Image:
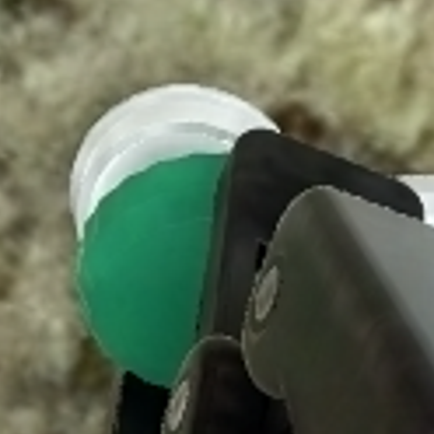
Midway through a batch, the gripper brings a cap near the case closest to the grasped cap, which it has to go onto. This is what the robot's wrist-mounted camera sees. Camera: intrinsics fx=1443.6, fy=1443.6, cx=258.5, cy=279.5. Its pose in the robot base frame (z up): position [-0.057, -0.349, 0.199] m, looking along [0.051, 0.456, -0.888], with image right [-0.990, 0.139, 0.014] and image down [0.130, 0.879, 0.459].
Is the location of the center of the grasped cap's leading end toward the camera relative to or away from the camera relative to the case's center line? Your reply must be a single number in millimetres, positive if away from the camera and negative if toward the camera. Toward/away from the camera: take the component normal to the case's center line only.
-3.4
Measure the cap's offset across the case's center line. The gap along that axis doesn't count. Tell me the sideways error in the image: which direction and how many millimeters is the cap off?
Right, 4.4 mm
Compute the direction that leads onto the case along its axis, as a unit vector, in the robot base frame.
[0.00, 0.00, -1.00]
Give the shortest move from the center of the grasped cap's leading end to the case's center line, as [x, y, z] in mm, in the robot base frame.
[5.0, 2.4, 0.0]
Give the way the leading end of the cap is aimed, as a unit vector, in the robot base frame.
[-0.01, -0.32, -0.95]
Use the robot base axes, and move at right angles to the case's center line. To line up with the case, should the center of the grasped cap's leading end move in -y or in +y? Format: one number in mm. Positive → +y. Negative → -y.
2.4
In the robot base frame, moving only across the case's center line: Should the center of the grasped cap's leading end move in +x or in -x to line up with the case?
+x
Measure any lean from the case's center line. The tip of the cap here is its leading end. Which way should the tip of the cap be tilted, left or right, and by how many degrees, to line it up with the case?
Right, 3 degrees
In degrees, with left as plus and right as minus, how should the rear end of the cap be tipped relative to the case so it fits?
+3°
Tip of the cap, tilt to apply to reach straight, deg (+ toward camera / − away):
-18°
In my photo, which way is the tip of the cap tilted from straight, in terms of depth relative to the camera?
Toward the camera
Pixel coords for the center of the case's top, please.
(183, 222)
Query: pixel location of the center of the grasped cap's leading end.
(218, 255)
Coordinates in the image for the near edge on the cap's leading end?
(228, 148)
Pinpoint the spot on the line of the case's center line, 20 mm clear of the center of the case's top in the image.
(178, 297)
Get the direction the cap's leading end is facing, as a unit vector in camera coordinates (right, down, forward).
[-0.04, -0.72, 0.70]
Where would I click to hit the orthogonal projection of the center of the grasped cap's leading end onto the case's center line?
(179, 279)
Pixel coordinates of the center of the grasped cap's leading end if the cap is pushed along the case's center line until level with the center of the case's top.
(220, 199)
